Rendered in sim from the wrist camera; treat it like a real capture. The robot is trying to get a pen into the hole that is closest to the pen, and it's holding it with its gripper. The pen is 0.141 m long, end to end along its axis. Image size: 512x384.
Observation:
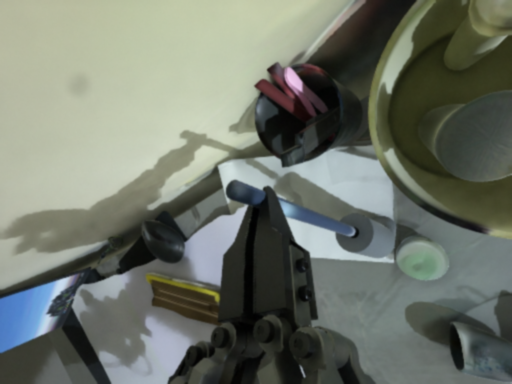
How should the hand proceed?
Tilt the pen's rear end 5 degrees further from the camera, pivoting on its leading end. Then guide it straight in.
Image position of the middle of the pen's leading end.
(350, 231)
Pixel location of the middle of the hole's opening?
(353, 232)
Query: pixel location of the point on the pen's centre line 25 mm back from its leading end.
(338, 227)
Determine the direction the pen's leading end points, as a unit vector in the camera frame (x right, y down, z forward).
[0.62, 0.24, 0.75]
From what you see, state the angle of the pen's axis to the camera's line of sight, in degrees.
20
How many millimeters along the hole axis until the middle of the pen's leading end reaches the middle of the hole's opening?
5.7 mm
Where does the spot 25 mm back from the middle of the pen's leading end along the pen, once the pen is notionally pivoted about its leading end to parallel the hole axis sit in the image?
(336, 226)
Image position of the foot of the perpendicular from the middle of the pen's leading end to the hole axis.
(350, 231)
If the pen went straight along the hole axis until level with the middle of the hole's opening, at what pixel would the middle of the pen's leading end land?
(353, 232)
